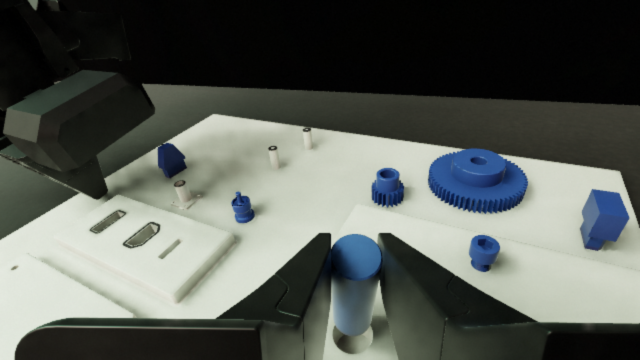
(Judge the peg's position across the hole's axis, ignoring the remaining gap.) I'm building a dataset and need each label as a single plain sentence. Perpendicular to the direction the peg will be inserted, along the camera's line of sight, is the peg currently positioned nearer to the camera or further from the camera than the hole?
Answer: It is positioned further from the camera.
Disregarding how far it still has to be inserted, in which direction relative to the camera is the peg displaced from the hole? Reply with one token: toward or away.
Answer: away
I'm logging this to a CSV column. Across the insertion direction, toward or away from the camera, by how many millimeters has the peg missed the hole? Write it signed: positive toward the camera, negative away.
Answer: -1.5
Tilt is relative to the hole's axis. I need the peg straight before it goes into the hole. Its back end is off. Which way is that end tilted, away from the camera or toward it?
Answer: Toward the camera.
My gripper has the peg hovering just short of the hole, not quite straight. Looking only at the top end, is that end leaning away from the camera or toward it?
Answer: Toward the camera.
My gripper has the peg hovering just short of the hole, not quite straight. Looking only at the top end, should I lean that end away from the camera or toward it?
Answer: Away from the camera.
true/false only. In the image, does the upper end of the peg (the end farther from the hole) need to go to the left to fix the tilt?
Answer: true
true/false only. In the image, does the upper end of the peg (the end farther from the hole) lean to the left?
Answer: false
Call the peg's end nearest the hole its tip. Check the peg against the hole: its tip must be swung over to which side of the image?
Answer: Right
